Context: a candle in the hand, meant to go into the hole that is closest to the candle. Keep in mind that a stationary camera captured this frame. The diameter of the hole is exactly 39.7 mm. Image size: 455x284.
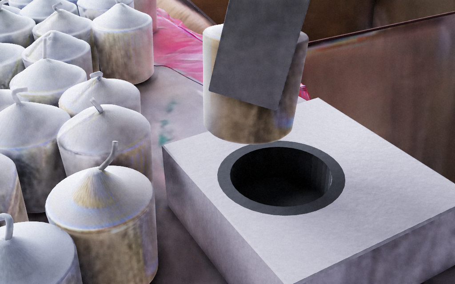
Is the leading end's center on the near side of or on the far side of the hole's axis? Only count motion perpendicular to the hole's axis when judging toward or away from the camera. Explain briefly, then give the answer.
Leading end at [247, 128], hole at [280, 174]
Gap along the axis ≈ 16.5 mm
Pushed straight in, it lands at [247, 163]
Its miss has a component of 9.5 px to the far side
Scale that way ≈ 1.45 px/mm
Offset = 9.5 / 1.45 = 6.6 mm
Answer: far side
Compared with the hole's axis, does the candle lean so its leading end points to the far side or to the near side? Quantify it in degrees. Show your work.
Leading end at [247, 128]
10 mm back along its center line: [249, 104]
If it were straight, that would be at [247, 106]
The difference has a component of 2.0 px to the far side
At about 1.26 px/mm, that's 2.0 / 1.26 = 1.6 mm
Its tail end leans asin(1.6 / 10) = 9° that way, so its leading end points to the near side
Answer: near side, 9°
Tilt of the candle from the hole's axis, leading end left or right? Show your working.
Leading end at [247, 128]
10 mm back along its center line: [249, 104]
If it were straight, that would be at [247, 106]
The difference has a component of 1.3 px right
At about 2.64 px/mm, that's 1.3 / 2.64 = 0.5 mm
Its tail end leans asin(0.5 / 10) = 3° that way, so its leading end points left
Answer: left
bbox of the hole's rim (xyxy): [230, 146, 331, 206]
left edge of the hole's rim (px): [230, 172]
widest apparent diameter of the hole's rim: 102 px
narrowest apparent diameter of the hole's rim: 59 px
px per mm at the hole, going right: 2.6
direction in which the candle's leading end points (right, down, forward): [-0.04, 0.92, 0.39]
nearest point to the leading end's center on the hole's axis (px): [282, 138]
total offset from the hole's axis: 14.9 mm
